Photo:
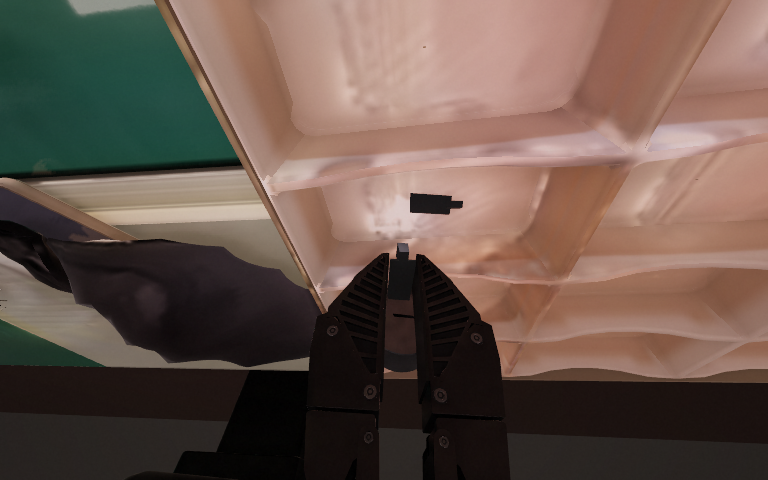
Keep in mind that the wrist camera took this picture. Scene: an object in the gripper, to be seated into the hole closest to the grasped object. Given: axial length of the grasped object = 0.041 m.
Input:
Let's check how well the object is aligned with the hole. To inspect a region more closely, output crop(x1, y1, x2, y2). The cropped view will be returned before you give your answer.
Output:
crop(330, 210, 470, 350)
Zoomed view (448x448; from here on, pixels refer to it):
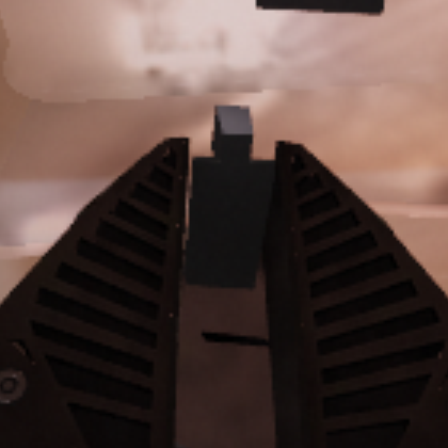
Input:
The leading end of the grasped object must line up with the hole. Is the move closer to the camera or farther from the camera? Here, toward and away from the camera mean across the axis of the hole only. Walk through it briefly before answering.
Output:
Leading end at (218, 288), hole at (235, 339)
Gap along the axis ≈ 24.4 mm
Pushed straight in, it lands at (210, 352)
Its miss has a component of 17.2 px closer to the camera
Scale that way ≈ 4.2 px/mm
Offset = 17.2 / 4.2 = 4.1 mm
So: farther
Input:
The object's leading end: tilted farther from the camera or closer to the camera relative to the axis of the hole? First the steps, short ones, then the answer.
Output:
Leading end at (218, 288)
30 mm back along its center line: (232, 164)
If it were straight, that would be at (232, 188)
The difference has a component of 25.7 px farther from the camera
At about 4.43 px/mm, that's 25.7 / 4.43 = 5.8 mm
Its tail end leans asin(5.8 / 30) = 11° that way, so its leading end points closer to the camera
So: closer
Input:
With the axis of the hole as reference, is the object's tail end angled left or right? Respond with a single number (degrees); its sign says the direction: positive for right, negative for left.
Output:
-1
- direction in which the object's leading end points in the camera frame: [-0.05, 0.84, 0.53]
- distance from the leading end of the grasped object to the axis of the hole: 6.5 mm
